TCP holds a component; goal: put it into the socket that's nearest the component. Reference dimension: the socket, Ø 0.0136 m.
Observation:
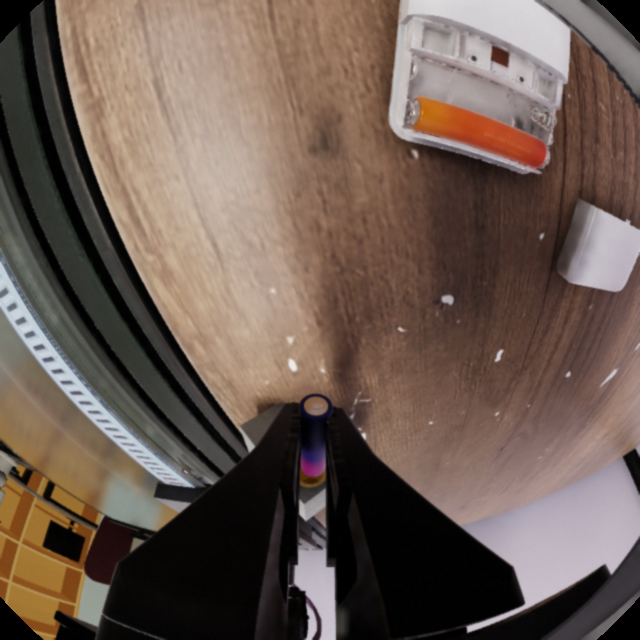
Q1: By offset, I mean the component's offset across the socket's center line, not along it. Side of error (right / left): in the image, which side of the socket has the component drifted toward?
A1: Right
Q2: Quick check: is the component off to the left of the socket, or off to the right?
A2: It's off to the right.
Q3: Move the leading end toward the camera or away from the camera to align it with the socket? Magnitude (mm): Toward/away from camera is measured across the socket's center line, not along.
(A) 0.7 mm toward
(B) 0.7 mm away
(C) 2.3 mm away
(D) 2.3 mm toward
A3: C
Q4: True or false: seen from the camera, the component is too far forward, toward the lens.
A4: True
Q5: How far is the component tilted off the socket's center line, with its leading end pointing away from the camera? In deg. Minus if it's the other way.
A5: -0.8
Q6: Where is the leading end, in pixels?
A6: [313, 466]
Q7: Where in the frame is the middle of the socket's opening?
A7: [309, 470]
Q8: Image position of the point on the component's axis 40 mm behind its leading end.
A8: [315, 412]
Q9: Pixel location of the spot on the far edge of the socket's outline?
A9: [309, 457]
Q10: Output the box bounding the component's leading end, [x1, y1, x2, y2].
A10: [300, 455, 325, 477]
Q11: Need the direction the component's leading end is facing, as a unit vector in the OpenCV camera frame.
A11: [-0.04, 0.81, 0.59]
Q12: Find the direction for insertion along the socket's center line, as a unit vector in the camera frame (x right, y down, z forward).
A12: [-0.02, 0.80, 0.60]
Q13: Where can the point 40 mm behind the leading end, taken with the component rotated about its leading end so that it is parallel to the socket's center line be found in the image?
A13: [313, 413]
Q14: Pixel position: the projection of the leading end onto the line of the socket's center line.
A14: [309, 461]
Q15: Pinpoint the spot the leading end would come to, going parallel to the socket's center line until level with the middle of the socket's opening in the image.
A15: [313, 474]
